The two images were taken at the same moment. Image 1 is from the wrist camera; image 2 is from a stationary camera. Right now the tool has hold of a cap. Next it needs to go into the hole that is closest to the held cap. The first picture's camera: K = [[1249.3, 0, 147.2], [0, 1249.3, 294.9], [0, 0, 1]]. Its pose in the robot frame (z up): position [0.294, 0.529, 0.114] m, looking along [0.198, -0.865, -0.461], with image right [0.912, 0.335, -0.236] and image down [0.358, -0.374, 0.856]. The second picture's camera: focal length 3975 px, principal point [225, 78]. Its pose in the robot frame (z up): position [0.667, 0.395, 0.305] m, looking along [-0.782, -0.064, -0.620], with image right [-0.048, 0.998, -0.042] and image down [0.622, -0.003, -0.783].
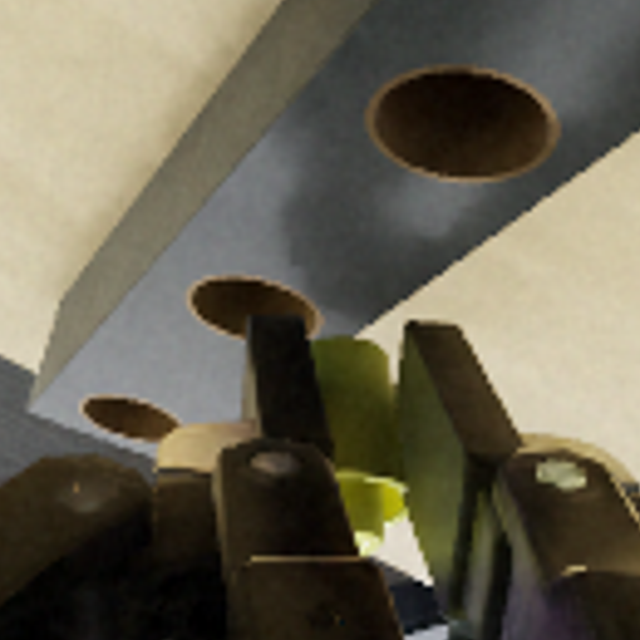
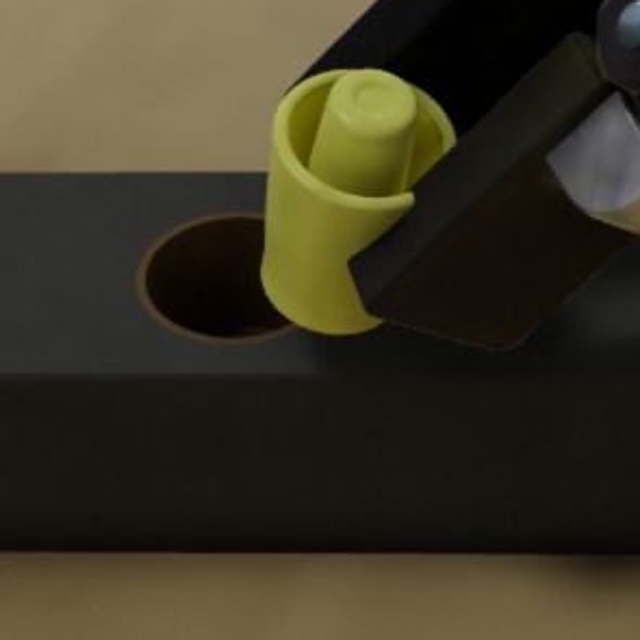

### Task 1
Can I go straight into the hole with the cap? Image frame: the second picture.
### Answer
Not yet. Swing the cap's rear end 10° to the left and 10° further from the camera, pivoting on its leading end. Shift the cap 0.0100 m to the left and 0.0112 m further from the camera. Then guide it straight in.
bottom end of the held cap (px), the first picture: [337, 364]
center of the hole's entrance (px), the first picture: [253, 311]
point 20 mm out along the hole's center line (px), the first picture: [226, 430]
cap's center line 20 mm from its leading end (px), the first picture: [346, 490]
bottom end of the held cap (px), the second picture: [331, 278]
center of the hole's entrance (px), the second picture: [236, 276]
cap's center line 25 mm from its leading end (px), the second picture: [370, 120]
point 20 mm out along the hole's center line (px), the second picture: [228, 131]
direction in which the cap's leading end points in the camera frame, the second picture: [-0.13, 0.66, 0.73]
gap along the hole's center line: 0.0089 m
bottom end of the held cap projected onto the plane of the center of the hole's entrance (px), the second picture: [333, 343]
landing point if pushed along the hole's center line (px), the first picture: [347, 310]
